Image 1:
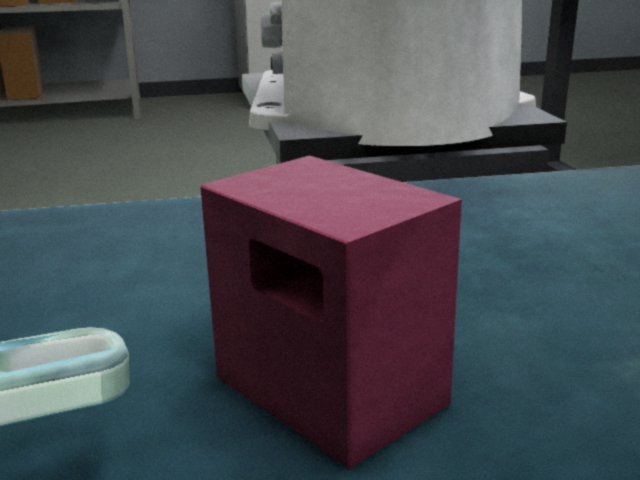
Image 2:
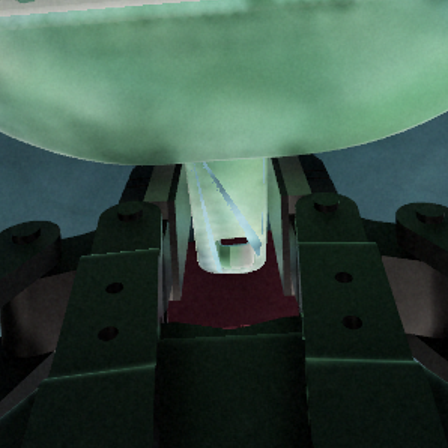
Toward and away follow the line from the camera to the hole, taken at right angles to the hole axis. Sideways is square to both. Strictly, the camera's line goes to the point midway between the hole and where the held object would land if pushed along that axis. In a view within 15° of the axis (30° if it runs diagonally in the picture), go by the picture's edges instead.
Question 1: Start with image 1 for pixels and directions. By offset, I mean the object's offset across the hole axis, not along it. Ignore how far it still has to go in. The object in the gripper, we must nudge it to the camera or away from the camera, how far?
To the camera, 17.5 mm.

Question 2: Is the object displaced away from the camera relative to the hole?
Yes

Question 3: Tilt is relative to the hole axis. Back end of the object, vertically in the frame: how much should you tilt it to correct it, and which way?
11°, down

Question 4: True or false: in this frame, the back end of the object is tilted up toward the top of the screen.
True

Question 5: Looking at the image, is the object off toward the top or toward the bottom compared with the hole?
It's off toward the bottom of the image.

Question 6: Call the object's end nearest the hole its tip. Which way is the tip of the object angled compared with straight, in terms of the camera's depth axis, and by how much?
Toward the camera, 6°

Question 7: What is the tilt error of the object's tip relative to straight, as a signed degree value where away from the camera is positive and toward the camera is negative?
-6°

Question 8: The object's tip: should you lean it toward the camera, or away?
away
